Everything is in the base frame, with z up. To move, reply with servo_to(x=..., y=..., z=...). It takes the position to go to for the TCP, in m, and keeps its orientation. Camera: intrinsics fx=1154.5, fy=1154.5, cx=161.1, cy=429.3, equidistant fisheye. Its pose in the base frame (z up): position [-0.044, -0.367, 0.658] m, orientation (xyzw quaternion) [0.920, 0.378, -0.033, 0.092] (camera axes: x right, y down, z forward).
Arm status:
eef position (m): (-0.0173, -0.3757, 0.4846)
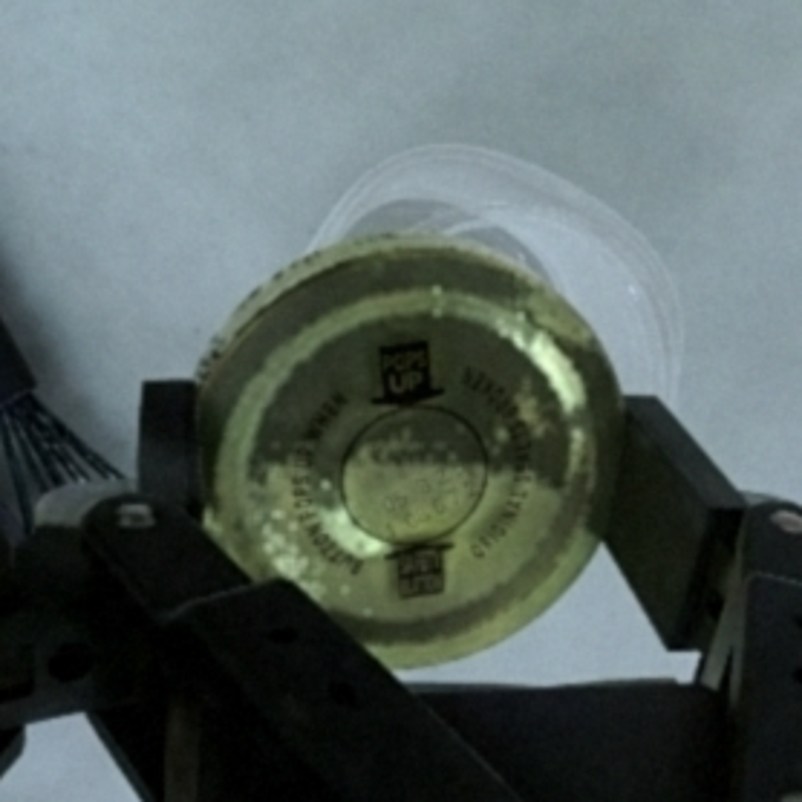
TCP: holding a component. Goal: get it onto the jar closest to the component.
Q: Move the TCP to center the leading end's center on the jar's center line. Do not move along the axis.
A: servo_to(x=-0.0080, y=-0.3564, z=0.4846)
